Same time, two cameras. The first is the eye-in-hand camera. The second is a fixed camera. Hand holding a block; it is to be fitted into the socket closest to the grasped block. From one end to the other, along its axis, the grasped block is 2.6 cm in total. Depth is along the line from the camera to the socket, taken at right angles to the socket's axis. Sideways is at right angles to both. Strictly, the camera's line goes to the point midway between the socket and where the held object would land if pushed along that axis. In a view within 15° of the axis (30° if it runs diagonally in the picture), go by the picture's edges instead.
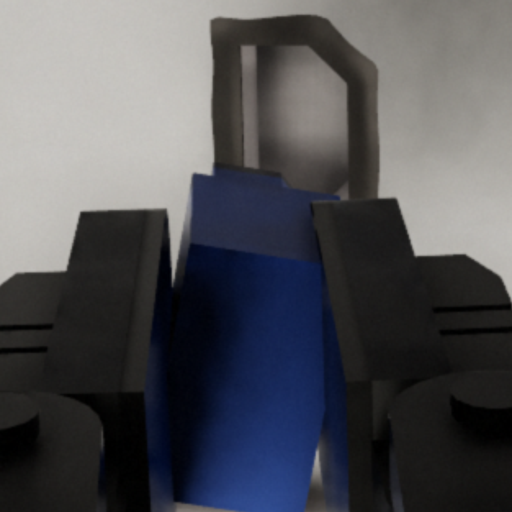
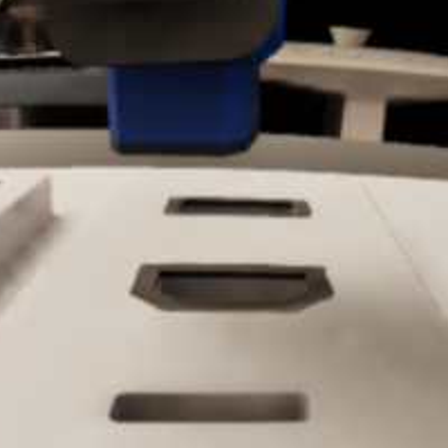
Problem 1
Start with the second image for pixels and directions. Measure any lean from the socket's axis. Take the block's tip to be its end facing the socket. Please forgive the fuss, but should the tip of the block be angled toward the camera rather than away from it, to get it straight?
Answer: Yes

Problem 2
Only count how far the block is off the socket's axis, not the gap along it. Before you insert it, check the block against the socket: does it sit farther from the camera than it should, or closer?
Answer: Farther

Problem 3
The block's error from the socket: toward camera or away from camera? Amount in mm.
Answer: Away from camera, 3.3 mm.

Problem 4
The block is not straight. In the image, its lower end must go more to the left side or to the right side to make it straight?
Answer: left

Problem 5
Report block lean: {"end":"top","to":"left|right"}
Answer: {"end":"top","to":"left"}

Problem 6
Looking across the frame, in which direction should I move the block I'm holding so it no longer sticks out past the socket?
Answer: To the right.

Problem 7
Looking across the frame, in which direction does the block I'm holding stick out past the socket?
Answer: To the left.
